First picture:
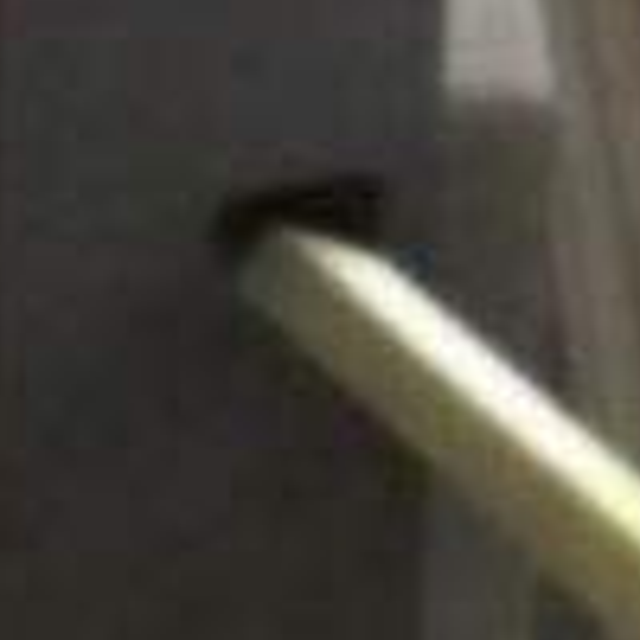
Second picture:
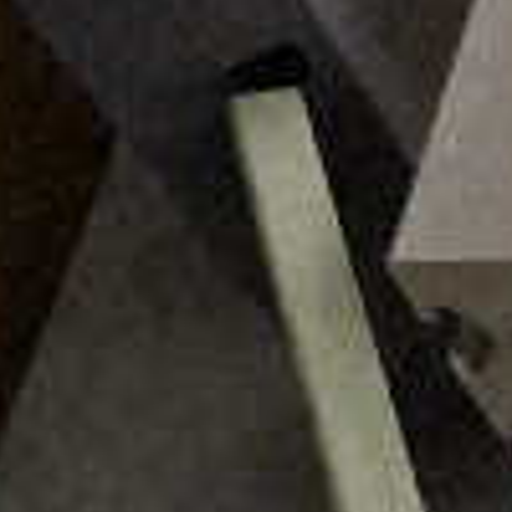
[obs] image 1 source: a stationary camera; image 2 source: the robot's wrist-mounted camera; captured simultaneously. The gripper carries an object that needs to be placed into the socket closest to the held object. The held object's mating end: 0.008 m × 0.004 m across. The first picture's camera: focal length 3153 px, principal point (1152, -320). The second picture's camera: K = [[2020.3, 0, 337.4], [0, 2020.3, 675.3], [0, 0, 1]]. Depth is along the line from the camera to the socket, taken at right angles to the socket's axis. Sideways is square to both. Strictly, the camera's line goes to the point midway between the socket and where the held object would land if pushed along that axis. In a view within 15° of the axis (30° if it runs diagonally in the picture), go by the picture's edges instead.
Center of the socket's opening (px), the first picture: (298, 239)
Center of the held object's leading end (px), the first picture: (304, 269)
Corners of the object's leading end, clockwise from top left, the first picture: (264, 216), (380, 253), (344, 320), (226, 285)
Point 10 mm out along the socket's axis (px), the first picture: (396, 302)
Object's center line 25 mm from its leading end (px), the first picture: (564, 496)
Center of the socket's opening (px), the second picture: (263, 79)
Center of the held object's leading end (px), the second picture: (263, 101)
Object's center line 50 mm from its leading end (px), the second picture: (371, 482)
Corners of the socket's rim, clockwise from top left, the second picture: (208, 81), (292, 37), (317, 77), (235, 119)
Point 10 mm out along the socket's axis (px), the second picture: (279, 142)
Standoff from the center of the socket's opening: 2.3 mm
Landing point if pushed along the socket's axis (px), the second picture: (259, 87)
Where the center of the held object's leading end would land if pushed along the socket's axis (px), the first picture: (283, 255)

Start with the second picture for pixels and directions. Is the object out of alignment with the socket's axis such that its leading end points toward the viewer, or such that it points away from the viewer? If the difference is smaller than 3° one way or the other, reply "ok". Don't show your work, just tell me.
Toward

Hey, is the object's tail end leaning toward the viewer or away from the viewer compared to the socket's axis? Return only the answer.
Away

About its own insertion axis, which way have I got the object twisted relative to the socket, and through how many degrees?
Clockwise, through 27 degrees.

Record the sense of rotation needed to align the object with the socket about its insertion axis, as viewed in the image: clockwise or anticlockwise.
anticlockwise

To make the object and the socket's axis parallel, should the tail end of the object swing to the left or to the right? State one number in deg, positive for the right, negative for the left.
-1

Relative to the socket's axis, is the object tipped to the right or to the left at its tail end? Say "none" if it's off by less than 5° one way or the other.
none

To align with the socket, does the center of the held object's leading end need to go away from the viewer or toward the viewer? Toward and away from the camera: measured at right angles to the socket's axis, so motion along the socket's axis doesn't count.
Toward

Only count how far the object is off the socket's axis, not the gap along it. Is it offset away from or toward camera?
Away

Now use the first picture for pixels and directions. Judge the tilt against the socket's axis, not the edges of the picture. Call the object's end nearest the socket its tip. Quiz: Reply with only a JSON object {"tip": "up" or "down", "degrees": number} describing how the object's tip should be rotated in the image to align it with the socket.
{"tip": "down", "degrees": 5}
